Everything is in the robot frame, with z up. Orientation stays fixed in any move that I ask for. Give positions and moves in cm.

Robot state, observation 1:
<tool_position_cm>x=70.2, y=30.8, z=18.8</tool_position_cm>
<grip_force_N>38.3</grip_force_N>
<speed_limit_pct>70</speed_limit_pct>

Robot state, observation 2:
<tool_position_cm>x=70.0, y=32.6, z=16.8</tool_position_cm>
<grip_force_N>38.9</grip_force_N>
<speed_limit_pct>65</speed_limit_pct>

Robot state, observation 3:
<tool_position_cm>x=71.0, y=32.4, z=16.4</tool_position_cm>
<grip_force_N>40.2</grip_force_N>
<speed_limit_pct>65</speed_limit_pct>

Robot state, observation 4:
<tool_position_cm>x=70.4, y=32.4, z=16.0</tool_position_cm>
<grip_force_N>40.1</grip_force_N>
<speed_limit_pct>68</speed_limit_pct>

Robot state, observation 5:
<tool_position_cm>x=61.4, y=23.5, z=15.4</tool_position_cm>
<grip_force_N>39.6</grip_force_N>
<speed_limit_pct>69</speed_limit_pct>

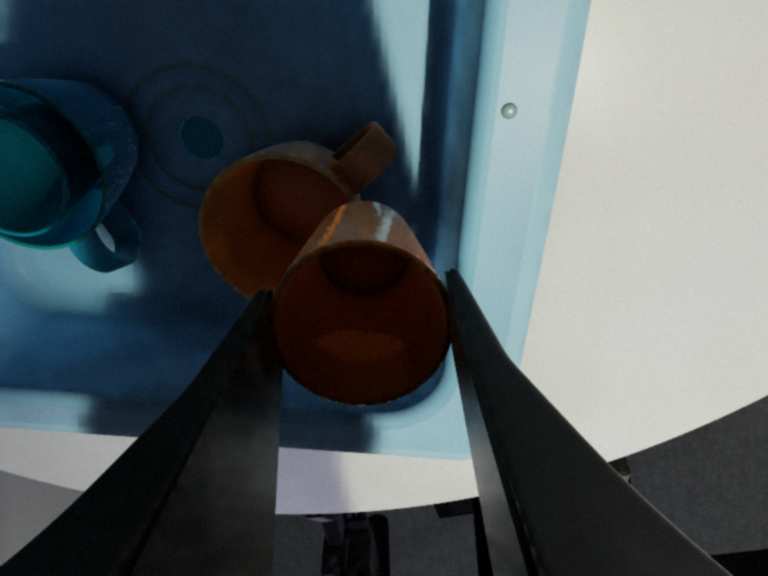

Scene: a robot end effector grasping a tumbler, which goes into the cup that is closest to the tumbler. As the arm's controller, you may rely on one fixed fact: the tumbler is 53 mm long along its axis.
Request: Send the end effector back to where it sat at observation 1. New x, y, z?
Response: x=70.2, y=30.8, z=18.8
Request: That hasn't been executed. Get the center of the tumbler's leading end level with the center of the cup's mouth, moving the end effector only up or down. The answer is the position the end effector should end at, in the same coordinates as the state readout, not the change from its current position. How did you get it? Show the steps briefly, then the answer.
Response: Now at x=61.4, y=23.5, z=15.4
Move by x=0.0, y=0.0, z=-2.3
x: 61.4 + 0.0 = 61.4
y: 23.5 + 0.0 = 23.5
z: 15.4 - 2.3 = 13.1
Answer: x=61.4, y=23.5, z=13.1
